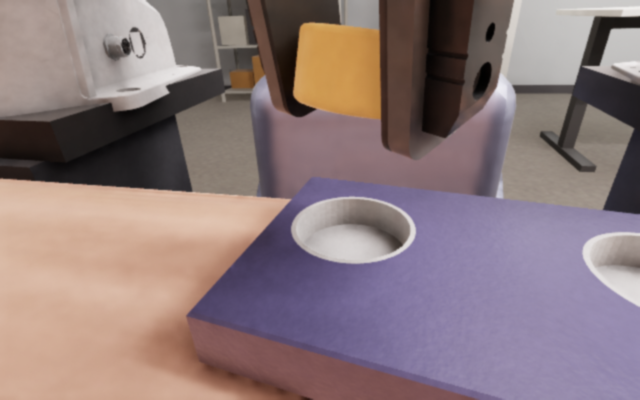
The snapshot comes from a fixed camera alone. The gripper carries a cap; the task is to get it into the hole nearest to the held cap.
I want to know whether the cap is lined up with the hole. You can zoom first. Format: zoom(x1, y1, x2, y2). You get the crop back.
zoom(140, 0, 480, 340)
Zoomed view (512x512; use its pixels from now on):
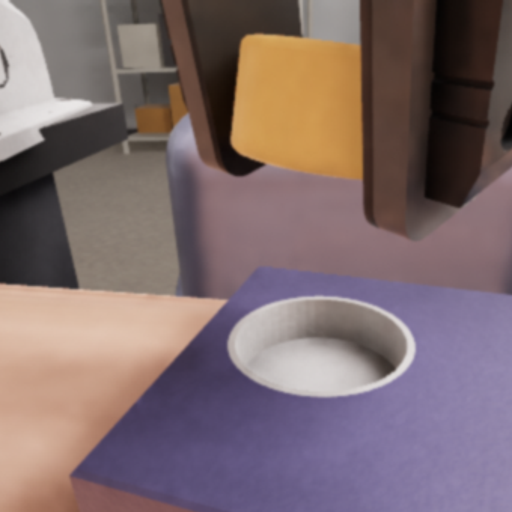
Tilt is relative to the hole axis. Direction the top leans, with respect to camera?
Away from the camera.
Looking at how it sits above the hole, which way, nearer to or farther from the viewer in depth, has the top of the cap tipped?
Away from the viewer
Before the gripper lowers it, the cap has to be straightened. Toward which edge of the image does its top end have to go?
Left
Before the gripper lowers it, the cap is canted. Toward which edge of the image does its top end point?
Right
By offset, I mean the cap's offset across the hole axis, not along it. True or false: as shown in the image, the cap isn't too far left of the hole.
True
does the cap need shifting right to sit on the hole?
no
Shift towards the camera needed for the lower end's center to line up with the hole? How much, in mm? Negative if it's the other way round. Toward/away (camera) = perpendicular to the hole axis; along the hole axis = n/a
0
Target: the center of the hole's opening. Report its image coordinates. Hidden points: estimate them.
(320, 338)
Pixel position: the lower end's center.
(326, 160)
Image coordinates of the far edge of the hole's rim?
(320, 299)
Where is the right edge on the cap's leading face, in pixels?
(422, 174)
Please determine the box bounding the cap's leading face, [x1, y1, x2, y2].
[230, 143, 424, 183]
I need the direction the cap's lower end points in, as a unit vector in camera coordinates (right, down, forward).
[-0.13, 0.91, 0.40]
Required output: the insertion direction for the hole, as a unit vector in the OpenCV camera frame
[0.04, 0.88, 0.47]
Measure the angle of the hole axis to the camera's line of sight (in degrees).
58°
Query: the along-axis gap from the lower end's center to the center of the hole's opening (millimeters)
34 mm
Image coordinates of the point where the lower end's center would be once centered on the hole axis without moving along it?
(321, 160)
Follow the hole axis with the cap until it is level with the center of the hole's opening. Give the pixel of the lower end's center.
(324, 339)
